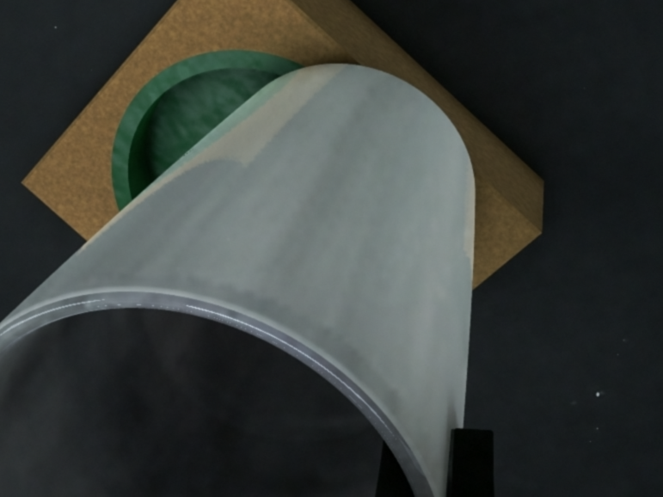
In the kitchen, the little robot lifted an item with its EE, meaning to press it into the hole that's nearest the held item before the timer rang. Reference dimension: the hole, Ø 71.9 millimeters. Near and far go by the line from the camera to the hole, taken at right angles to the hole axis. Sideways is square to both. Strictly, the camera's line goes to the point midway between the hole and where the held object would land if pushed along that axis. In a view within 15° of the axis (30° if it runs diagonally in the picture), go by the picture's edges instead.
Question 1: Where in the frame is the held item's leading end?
(346, 183)
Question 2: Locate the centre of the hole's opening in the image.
(249, 189)
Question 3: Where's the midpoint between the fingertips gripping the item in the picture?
(442, 477)
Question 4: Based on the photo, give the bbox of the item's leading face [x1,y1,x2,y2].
[224, 61, 475, 295]
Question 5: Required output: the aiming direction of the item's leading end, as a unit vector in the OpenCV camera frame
[0.22, -0.33, 0.92]
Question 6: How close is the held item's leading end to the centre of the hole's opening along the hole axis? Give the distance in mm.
3 mm
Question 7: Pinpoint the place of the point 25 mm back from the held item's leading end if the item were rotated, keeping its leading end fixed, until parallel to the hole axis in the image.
(326, 226)
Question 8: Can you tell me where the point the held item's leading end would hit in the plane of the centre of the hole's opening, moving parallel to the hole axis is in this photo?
(348, 179)
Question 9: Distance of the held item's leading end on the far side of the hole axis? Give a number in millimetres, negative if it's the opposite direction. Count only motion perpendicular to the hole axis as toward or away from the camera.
-18
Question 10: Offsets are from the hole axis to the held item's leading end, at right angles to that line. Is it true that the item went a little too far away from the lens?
No
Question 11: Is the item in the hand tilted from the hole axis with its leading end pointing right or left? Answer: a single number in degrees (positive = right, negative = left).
0.6
